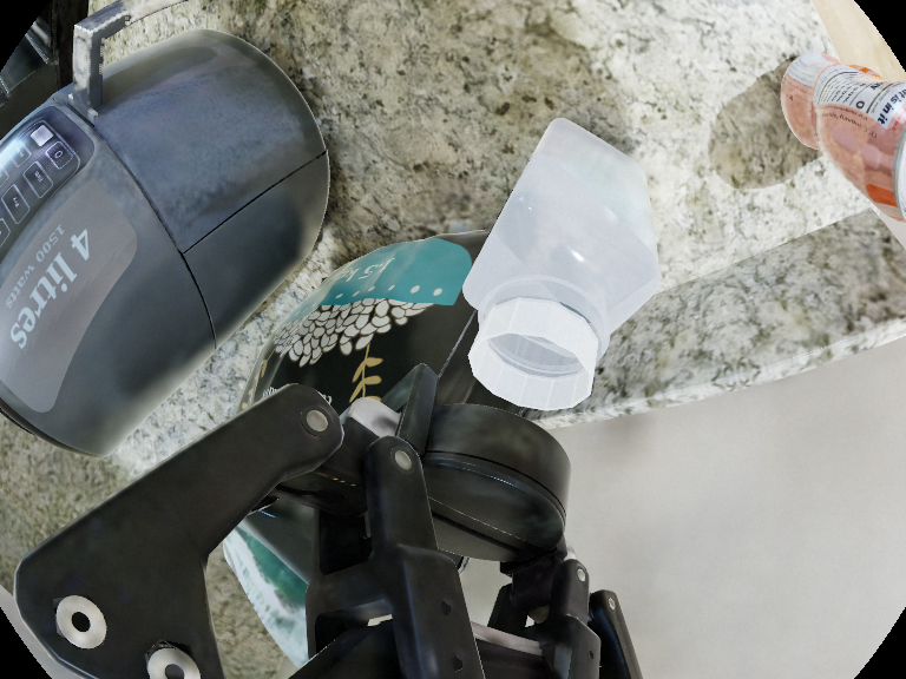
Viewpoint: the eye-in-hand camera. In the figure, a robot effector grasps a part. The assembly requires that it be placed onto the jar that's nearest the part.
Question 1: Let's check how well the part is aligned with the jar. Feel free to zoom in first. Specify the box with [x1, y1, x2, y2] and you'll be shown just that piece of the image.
[350, 210, 710, 570]
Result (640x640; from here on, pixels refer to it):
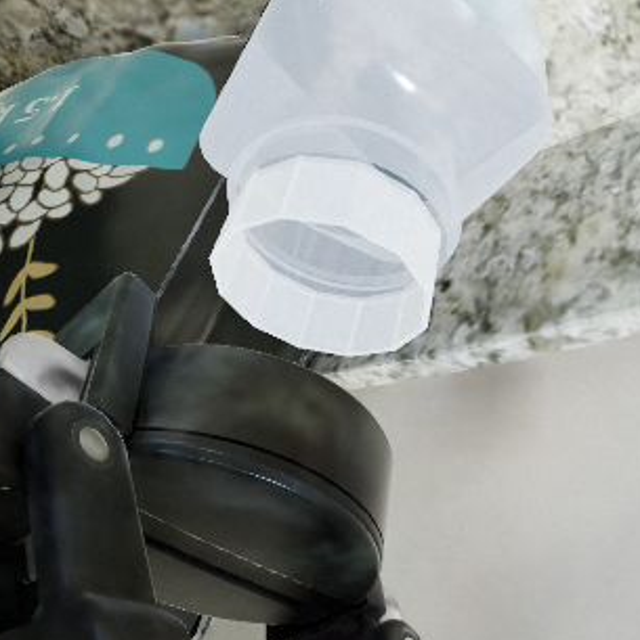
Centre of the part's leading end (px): (236, 454)
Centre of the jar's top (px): (318, 293)
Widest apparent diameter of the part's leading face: 310 px
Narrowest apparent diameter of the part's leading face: 181 px
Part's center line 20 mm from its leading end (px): (205, 554)
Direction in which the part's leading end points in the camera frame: [0.29, -0.55, 0.79]
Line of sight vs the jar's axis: 56 degrees
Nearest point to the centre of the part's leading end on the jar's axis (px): (262, 468)
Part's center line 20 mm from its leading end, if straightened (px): (195, 562)
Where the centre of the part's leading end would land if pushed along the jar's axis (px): (297, 278)
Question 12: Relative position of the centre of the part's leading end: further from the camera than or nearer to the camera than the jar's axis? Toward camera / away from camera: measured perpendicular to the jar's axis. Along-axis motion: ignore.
Nearer
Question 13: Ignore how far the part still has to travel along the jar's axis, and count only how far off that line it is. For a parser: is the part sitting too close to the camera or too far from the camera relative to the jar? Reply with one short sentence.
It is too close to the camera.
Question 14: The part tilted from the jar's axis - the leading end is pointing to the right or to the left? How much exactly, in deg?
Left, 3 degrees
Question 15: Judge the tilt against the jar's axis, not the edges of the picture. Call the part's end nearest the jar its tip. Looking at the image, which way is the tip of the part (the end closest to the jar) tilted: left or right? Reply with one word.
left
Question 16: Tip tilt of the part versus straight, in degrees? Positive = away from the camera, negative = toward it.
+16°
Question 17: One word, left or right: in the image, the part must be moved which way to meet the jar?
right
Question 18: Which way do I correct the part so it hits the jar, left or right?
right
